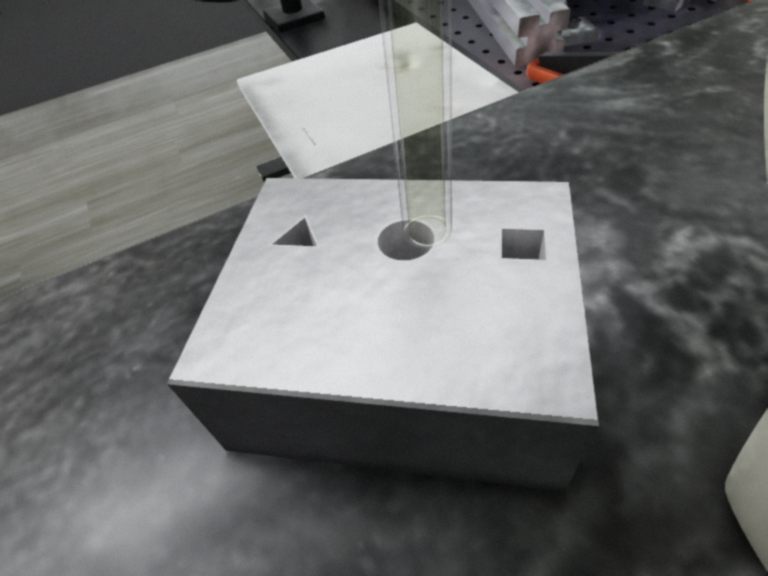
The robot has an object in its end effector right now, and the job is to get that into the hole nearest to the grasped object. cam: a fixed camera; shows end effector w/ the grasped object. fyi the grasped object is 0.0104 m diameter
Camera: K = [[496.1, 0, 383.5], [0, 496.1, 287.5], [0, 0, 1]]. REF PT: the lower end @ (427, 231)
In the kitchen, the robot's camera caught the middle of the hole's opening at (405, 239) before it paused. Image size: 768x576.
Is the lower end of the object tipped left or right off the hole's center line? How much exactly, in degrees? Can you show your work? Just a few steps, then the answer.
Lower end at (427, 231)
30 mm back along its center line: (420, 101)
If it were straight, that would be at (420, 101)
The difference has a component of 0.2 px left
At about 5.98 px/mm, that's 0.2 / 5.98 = 0.0 mm
Its tail end leans asin(0.0 / 30) = 0° that way
=> 0 deg

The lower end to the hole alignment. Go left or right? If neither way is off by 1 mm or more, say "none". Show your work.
Lower end at (427, 231), hole at (405, 239)
Gap along the axis ≈ 9.7 mm
Pushed straight in, it lands at (429, 262)
Its miss has a component of 21.4 px right
Scale that way ≈ 4.28 px/mm
Offset = 21.4 / 4.28 = 5.0 mm
=> left

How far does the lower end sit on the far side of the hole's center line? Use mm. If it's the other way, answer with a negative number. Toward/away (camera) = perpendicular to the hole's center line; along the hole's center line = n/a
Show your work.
Lower end at (427, 231), hole at (405, 239)
Gap along the axis ≈ 9.7 mm
Pushed straight in, it lands at (429, 262)
Its miss has a component of 24.4 px towards the camera
Scale that way ≈ 3.06 px/mm
Offset = 24.4 / 3.06 = 8.0 mm
=> -8.0
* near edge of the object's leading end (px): (429, 248)
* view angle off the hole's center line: 46 deg
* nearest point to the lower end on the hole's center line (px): (402, 208)
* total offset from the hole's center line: 9.4 mm
